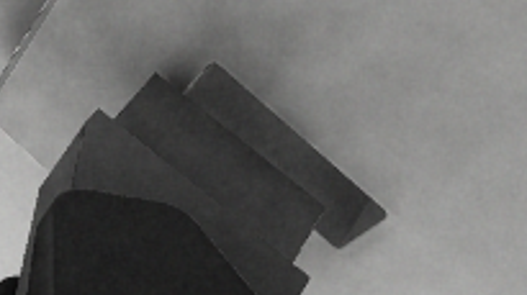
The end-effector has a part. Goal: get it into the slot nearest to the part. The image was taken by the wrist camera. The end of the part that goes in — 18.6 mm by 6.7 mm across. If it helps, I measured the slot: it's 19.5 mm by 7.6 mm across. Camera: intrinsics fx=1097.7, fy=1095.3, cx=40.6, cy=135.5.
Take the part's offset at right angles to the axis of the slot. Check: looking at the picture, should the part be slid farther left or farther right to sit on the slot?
Farther right

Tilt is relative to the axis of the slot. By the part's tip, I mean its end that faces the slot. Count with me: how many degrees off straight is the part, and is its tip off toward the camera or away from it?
6.2 degrees, away from the camera.

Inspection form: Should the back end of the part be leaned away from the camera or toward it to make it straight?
The back end should be leaned 6.2° away from the camera.

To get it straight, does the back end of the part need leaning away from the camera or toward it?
Away from the camera

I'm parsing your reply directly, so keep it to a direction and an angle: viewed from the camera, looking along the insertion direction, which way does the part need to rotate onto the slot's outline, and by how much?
clockwise 2.9°

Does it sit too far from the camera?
Yes.

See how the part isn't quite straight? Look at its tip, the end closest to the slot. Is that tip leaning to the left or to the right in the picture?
Left

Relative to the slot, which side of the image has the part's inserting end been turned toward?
Left
